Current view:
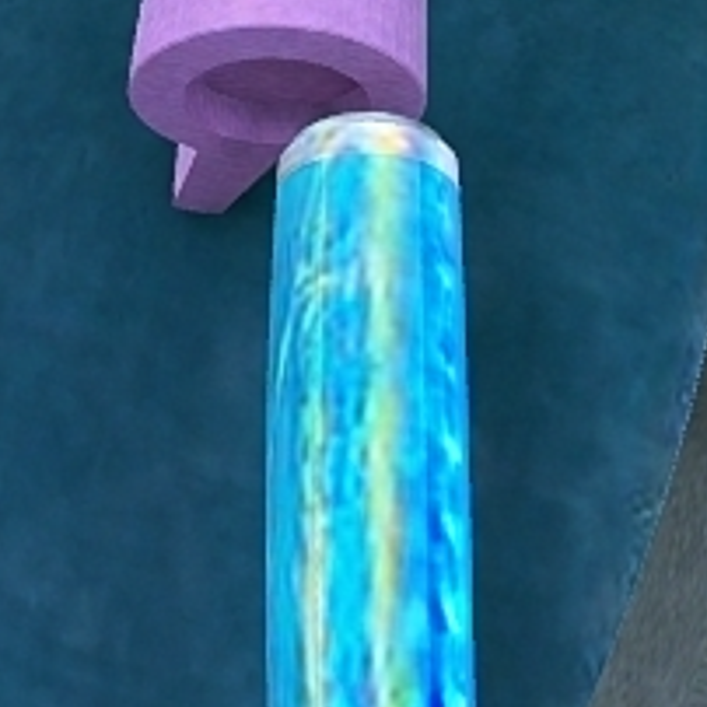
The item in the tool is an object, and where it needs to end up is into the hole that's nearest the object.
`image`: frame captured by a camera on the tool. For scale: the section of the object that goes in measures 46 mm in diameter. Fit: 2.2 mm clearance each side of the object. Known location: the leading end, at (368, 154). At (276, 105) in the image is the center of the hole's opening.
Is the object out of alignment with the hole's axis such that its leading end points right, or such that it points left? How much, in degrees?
0°
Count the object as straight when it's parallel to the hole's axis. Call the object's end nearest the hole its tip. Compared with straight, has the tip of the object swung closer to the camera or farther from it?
farther
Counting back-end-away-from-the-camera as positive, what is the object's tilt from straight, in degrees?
-8 degrees
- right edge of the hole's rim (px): (370, 108)
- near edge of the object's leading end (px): (375, 109)
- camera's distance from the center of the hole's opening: 21.3 cm
